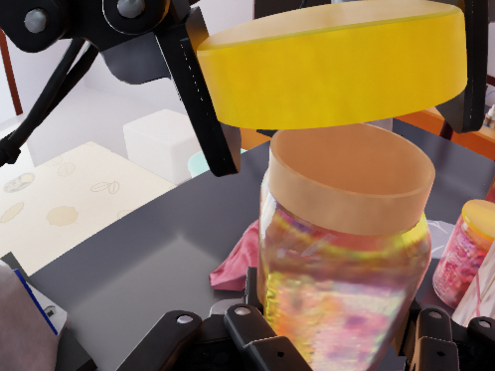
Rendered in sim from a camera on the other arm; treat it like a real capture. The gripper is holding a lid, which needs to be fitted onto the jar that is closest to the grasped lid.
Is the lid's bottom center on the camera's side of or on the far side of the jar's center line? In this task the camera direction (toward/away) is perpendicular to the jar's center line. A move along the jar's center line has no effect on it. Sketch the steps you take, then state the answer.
Bottom at (336, 78), jar at (354, 150)
Gap along the axis ≈ 28.9 mm
Pushed straight on, it lands at (322, 182)
Its miss has a component of 37.5 px towards the camera
Scale that way ≈ 1.55 px/mm
Offset = 37.5 / 1.55 = 24.2 mm
Final answer: Camera's side
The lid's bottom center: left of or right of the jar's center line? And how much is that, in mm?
Left, 7.6 mm
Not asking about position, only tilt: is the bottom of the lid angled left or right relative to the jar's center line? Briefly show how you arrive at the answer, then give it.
Bottom at (336, 78)
10 mm back along its center line: (328, 37)
If it were straight, that would be at (341, 37)
The difference has a component of 12.6 px left
At about 4.57 px/mm, that's 12.6 / 4.57 = 2.8 mm
Its tail end leans asin(2.8 / 10) = 16° that way, so its bottom points right
Final answer: Right
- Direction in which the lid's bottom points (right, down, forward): [0.24, 0.70, 0.68]
